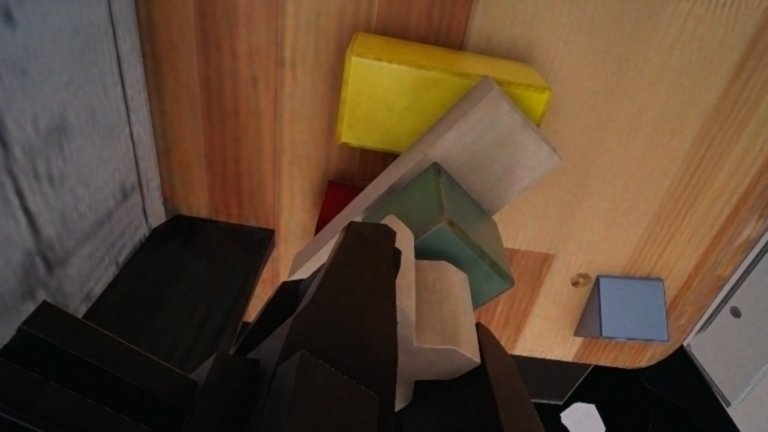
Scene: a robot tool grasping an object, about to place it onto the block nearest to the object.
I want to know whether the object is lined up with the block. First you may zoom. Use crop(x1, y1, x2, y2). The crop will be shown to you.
crop(200, 40, 590, 430)
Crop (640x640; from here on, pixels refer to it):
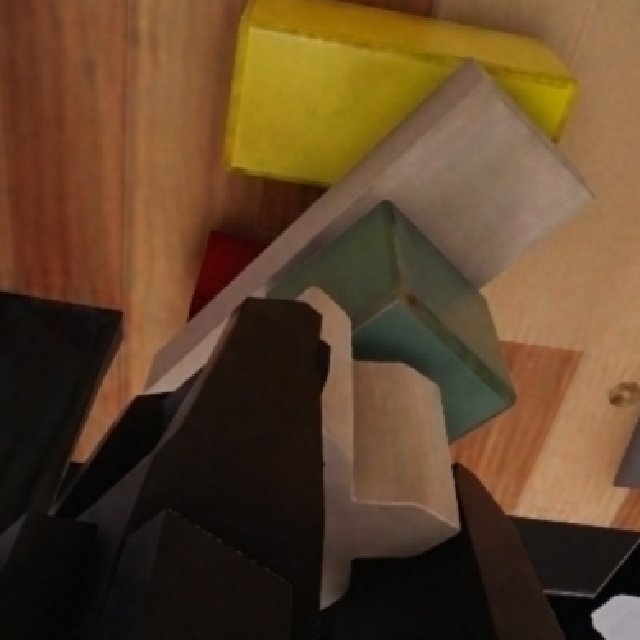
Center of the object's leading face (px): [315, 385]
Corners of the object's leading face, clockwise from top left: [190, 383], [316, 280], [441, 387], [314, 472]
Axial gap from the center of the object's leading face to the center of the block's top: 6.6 mm
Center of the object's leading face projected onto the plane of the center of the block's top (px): [315, 355]

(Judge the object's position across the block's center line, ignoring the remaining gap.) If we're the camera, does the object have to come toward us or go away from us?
away from us

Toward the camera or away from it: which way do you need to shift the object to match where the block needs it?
Away

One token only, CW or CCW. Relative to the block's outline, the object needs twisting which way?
CW

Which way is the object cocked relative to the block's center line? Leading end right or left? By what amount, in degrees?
1 deg right
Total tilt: 1 deg
